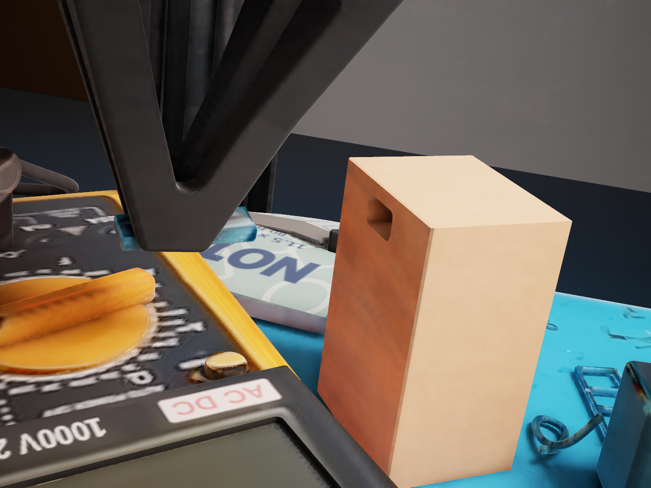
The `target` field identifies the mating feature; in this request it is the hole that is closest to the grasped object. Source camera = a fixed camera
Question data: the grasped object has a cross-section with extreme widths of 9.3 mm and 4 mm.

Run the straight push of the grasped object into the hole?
No. Roll the grasped object 10° counterclockwise, as seen from its rear end. Then slide it straight in.

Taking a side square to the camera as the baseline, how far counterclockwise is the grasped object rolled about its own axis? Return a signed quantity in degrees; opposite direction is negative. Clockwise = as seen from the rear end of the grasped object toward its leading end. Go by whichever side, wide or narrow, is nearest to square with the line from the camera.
-35

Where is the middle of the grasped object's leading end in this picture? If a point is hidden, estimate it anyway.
(251, 223)

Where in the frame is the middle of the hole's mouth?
(379, 217)

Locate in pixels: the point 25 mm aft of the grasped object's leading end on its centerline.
(137, 231)

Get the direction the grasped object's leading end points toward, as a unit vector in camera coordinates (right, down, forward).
[0.92, -0.07, 0.39]

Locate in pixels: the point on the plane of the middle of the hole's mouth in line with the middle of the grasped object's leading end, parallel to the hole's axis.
(380, 217)
